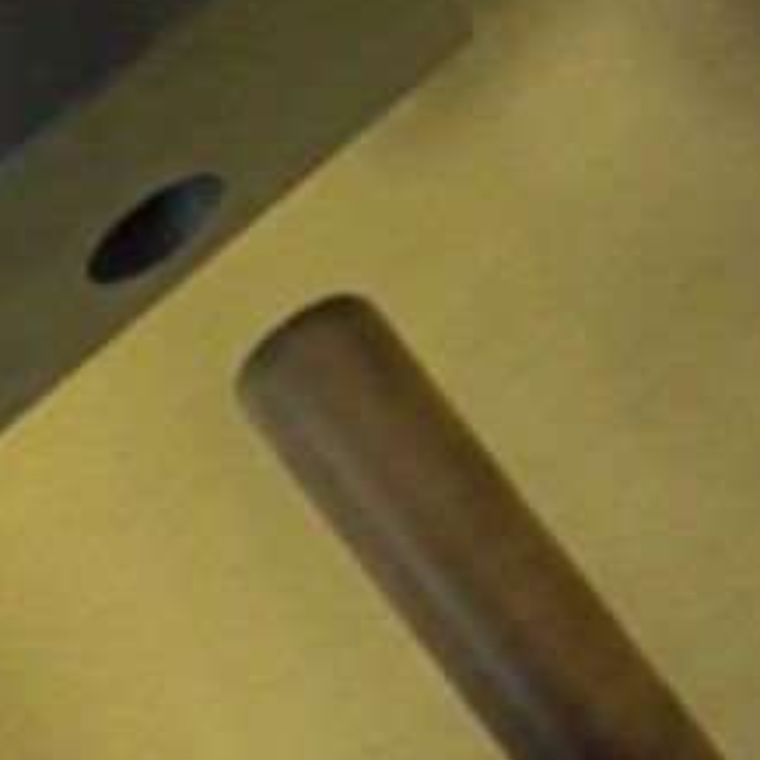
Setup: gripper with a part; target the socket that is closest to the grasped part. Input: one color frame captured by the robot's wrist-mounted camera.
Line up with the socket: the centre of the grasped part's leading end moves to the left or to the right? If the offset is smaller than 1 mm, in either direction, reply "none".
Left
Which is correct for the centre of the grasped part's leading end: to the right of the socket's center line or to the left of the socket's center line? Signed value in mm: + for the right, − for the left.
3.1
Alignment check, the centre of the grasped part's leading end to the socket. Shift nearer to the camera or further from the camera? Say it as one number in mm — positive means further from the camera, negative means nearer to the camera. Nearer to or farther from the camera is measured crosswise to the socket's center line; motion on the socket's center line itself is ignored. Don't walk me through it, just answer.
6.5
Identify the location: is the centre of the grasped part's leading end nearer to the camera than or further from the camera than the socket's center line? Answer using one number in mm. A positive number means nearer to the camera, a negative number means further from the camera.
6.5
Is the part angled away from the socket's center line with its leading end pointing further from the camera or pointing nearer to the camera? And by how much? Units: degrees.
0°
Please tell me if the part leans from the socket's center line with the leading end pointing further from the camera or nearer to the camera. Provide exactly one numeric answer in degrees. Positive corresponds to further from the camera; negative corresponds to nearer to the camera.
0
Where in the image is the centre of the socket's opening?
(156, 230)
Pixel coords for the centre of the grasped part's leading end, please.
(290, 334)
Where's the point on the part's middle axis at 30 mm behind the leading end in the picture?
(568, 691)
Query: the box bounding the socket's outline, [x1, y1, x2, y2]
[86, 173, 223, 284]
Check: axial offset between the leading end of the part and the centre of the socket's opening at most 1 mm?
No
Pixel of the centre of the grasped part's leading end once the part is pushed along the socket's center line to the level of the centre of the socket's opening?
(170, 180)
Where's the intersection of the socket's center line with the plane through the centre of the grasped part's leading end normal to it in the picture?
(269, 379)
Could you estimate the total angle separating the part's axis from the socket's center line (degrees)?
0°
